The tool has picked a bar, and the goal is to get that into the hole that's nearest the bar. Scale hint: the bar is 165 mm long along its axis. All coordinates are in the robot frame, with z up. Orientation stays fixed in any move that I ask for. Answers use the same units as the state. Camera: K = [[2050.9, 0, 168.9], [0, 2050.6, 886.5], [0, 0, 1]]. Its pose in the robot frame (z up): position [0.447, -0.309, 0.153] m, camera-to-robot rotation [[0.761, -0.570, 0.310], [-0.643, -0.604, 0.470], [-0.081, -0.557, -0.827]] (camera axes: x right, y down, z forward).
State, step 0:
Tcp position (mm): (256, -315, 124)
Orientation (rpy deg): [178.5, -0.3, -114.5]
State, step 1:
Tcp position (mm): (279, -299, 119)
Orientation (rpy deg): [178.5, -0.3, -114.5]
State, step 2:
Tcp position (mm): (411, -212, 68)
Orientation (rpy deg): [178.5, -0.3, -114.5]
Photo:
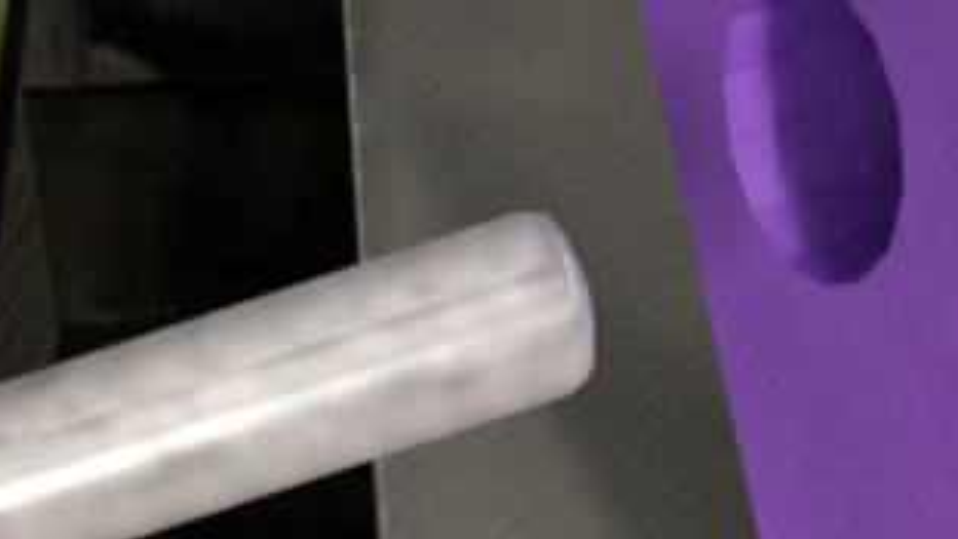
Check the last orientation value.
[178.5, -0.3, -114.5]
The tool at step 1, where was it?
(279, -299, 119)
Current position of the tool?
(411, -212, 68)
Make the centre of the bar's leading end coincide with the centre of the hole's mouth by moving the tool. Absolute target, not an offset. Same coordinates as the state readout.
(423, -216, 73)
